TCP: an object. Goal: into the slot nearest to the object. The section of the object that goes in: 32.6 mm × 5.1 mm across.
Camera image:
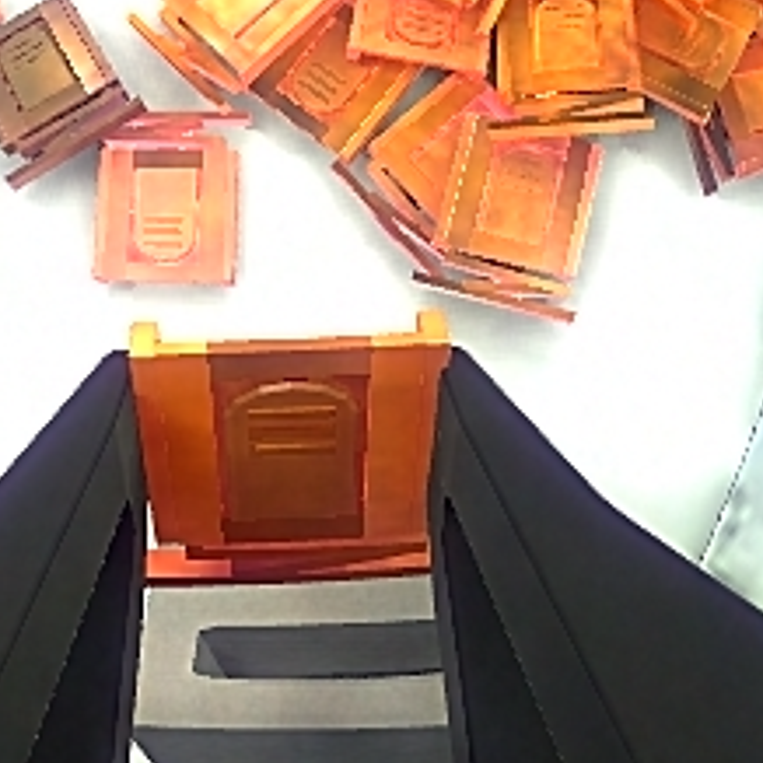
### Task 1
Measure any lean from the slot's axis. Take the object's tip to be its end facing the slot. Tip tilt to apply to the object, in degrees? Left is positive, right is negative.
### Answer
-11.7°

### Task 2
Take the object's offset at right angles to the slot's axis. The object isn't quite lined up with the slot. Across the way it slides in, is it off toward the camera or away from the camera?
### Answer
toward

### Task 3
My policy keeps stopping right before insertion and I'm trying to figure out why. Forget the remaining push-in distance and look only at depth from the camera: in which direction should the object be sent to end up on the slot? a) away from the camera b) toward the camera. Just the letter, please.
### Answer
a

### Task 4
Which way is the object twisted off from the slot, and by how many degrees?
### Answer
Counterclockwise, 8.3°

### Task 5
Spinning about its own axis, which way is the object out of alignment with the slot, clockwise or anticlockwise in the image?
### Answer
It's out anticlockwise.
